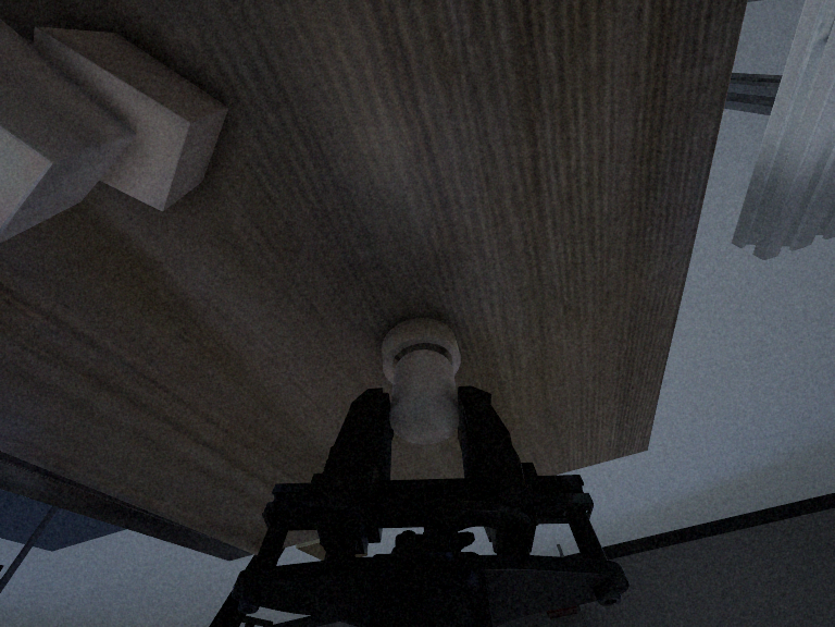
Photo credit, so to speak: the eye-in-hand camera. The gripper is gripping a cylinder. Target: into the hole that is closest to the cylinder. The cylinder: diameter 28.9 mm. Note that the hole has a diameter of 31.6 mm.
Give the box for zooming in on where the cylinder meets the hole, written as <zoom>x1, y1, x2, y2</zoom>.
<zoom>350, 270, 530, 450</zoom>
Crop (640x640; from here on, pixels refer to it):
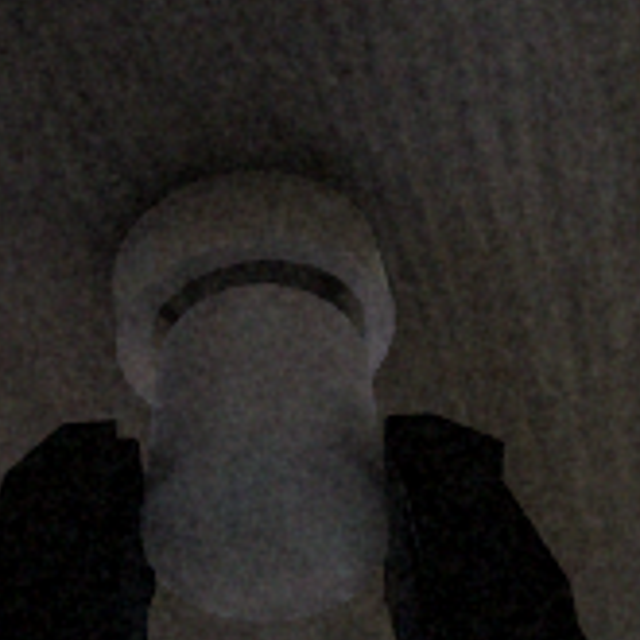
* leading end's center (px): (263,372)
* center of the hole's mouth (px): (257,342)
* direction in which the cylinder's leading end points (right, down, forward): [0.01, -0.45, 0.89]
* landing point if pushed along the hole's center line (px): (254,320)
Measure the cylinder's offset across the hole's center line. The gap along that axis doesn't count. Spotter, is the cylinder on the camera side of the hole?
Yes
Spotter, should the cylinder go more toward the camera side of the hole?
No
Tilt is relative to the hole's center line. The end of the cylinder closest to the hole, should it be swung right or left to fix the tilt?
It should be swung left.
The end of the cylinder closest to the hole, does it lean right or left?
It leans right.
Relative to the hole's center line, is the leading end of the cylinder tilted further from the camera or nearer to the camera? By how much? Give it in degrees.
further, 13 degrees
